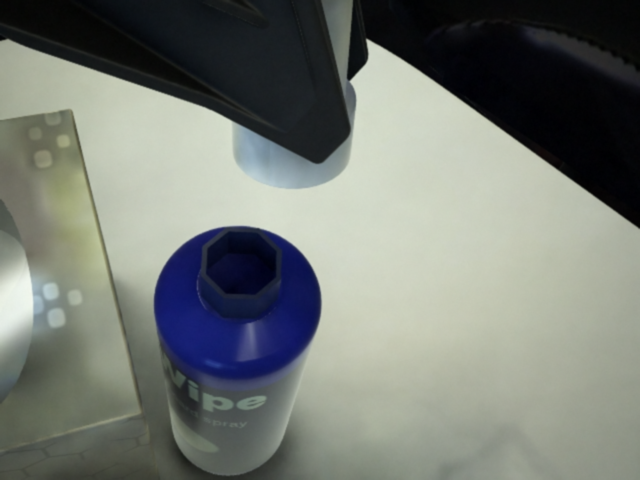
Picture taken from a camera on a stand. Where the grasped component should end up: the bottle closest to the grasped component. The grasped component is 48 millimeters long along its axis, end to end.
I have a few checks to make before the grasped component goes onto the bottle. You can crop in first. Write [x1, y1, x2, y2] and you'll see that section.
[120, 40, 410, 330]
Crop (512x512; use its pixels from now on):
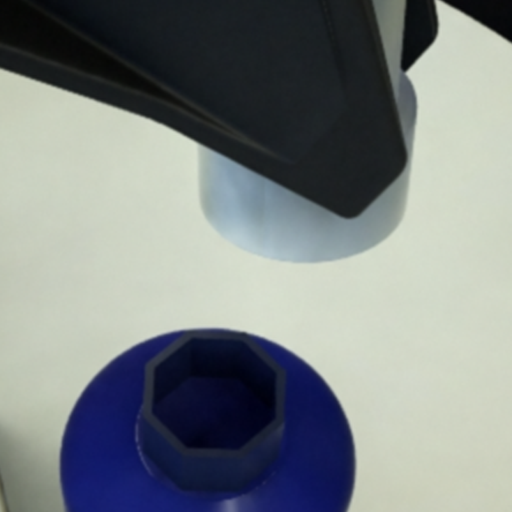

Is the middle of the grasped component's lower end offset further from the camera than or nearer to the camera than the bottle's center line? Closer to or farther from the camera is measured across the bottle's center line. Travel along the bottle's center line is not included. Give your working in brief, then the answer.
Bottom at [303, 195], bottle at [214, 393]
Gap along the axis ≈ 37.4 mm
Pushed straight on, it lands at [282, 326]
Its miss has a component of 74.3 px further from the camera
Scale that way ≈ 5.54 px/mm
Offset = 74.3 / 5.54 = 13.4 mm
Answer: further

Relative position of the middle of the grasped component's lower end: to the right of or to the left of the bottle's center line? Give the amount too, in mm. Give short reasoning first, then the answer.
Bottom at [303, 195], bottle at [214, 393]
Gap along the axis ≈ 37.4 mm
Pushed straight on, it lands at [282, 326]
Its miss has a component of 60.2 px to the right
Scale that way ≈ 6.29 px/mm
Offset = 60.2 / 6.29 = 9.6 mm
Answer: right, 9.6 mm

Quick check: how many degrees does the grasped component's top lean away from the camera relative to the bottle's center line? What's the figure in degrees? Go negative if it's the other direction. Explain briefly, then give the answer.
If it were straight, the grasped component would be seen about 35° from end-on
It's seen about 51° from end-on
Its top leans 51 - 35 = 16° further from the camera, so its bottom points nearer to the camera
Answer: 16

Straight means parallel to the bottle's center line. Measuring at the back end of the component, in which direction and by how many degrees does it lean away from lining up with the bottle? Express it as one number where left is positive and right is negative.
+4°

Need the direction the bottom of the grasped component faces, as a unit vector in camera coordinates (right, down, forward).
[-0.06, 0.70, 0.71]
